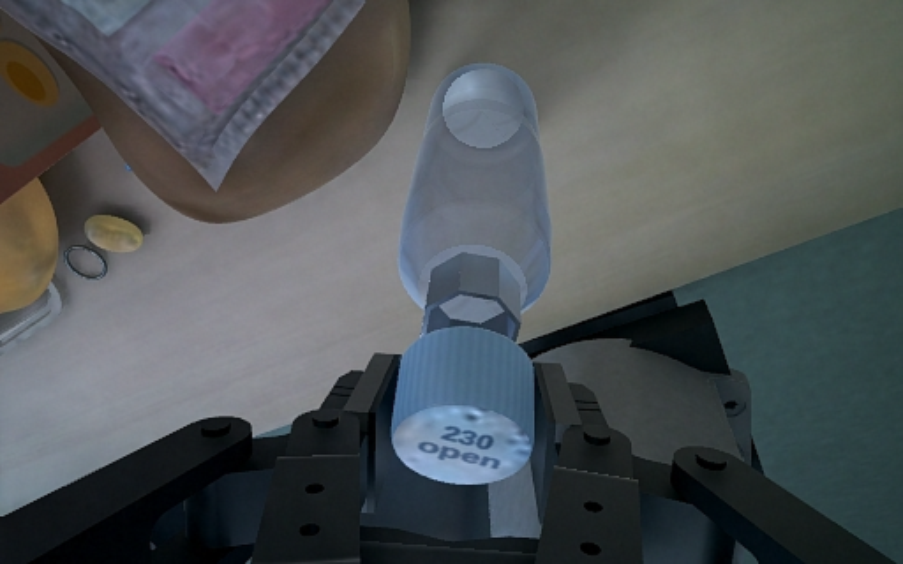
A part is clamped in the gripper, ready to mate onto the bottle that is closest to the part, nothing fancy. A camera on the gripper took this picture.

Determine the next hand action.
Swing the part's back end 6° toward the camera, pivoting on its leading end. Move the part 2.0 mm away from the camera. Then guide it straight on.
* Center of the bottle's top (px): (469, 331)
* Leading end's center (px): (466, 371)
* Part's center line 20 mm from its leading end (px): (461, 439)
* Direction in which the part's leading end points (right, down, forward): [0.07, -0.66, 0.75]
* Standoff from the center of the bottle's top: 18.1 mm
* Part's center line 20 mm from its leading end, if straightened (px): (462, 434)
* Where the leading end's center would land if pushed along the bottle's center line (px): (469, 325)
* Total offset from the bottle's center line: 2.0 mm
